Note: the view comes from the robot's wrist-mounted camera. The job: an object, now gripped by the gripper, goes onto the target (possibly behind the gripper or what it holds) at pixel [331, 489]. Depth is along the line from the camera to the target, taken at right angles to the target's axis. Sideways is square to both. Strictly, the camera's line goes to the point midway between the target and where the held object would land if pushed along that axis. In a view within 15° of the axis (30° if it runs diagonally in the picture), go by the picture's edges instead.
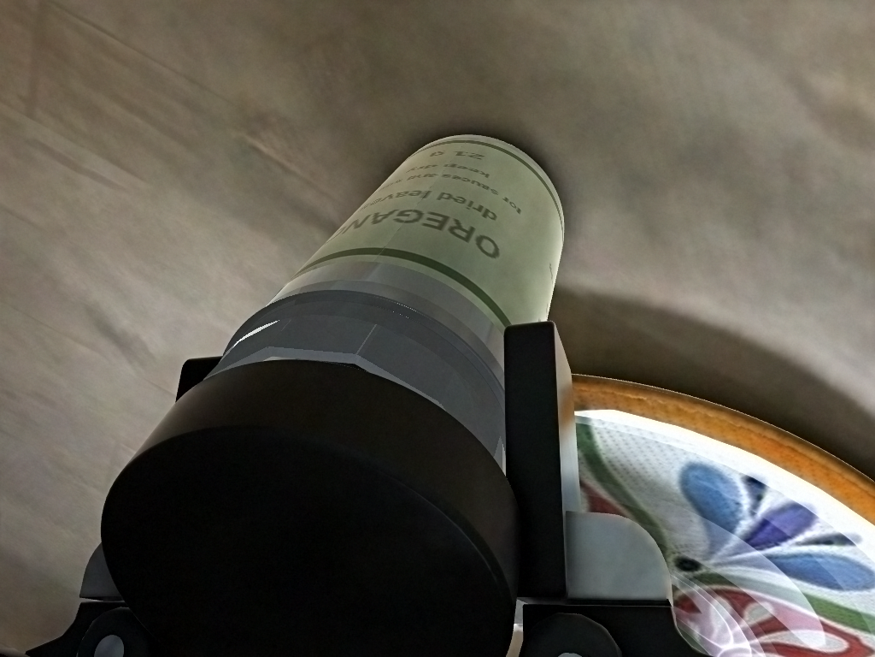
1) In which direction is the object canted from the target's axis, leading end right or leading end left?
left
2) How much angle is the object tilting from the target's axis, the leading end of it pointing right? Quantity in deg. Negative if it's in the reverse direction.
-4
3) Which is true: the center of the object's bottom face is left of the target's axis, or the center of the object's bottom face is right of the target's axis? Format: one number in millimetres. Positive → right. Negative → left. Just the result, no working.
2
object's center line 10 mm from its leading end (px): (308, 575)
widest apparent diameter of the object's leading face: 383 px
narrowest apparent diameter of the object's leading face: 262 px
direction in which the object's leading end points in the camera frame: [0.18, -0.51, 0.84]
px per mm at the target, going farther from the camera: 5.3
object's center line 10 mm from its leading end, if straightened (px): (303, 572)
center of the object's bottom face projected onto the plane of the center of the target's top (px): (339, 503)
